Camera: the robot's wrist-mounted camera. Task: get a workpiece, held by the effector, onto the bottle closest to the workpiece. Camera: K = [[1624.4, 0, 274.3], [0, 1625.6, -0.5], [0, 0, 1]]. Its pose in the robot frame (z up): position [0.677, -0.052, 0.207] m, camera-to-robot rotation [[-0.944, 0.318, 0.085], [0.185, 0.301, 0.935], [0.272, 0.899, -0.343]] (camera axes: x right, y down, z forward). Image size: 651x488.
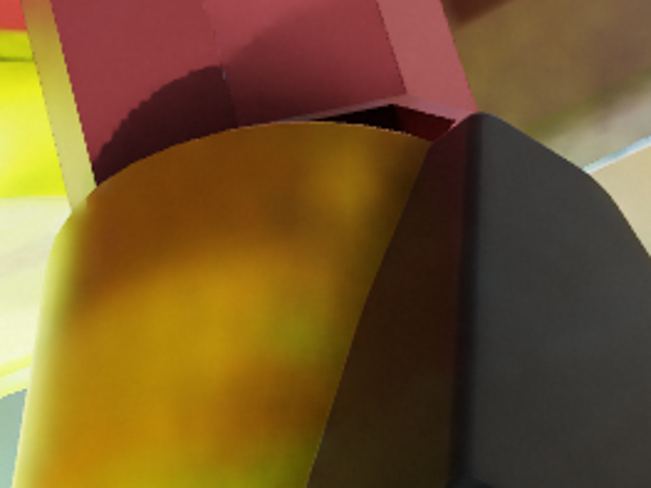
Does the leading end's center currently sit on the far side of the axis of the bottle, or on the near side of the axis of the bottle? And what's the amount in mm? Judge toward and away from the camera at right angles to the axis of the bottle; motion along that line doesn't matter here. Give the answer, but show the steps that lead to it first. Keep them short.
Leading end at [312, 274], bottle at [277, 178]
Gap along the axis ≈ 7.7 mm
Pushed straight on, it lands at [280, 163]
Its miss has a component of 13.3 px to the near side
Scale that way ≈ 3.67 px/mm
Offset = 13.3 / 3.67 = 3.6 mm
Final answer: 3.6 mm to the near side
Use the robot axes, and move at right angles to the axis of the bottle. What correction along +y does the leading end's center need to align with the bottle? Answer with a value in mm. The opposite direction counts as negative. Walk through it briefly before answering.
Move right ≈ -0.5 mm, along [-0.99, 0.12, 0.00]
Move to the far side ≈ 3.6 mm, along [0.12, 0.99, 0.00]
y: -0.5 × 0.12 + 3.6 × 0.99 = 3.5 mm
Final answer: 3.5
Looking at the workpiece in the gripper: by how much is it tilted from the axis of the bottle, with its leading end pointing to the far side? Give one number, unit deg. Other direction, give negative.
27
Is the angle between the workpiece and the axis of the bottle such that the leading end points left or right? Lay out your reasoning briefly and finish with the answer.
Leading end at [312, 274]
10 mm back along its center line: [311, 409]
If it were straight, that would be at [357, 426]
The difference has a component of 38.9 px left
At about 16.23 px/mm, that's 38.9 / 16.23 = 2.4 mm
Its back end leans asin(2.4 / 10) = 14° that way, so its leading end points right
Final answer: right
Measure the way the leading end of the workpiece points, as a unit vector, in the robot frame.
[-0.19, 0.46, -0.87]
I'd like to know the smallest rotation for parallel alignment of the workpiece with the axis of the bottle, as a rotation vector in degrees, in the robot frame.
[-28, -11, 0]
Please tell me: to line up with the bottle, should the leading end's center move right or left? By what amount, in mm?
0.5 mm left
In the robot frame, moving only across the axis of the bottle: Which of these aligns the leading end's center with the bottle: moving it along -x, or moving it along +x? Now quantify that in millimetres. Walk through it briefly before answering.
Move right ≈ -0.5 mm, along [-0.99, 0.12, 0.00]
Move to the far side ≈ 3.6 mm, along [0.12, 0.99, 0.00]
x: -0.5 × -0.99 + 3.6 × 0.12 = 0.9 mm
Final answer: 0.9 mm +x
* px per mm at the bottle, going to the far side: 3.6
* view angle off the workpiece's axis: 54°
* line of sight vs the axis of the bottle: 76°
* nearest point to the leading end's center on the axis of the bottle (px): [308, 286]
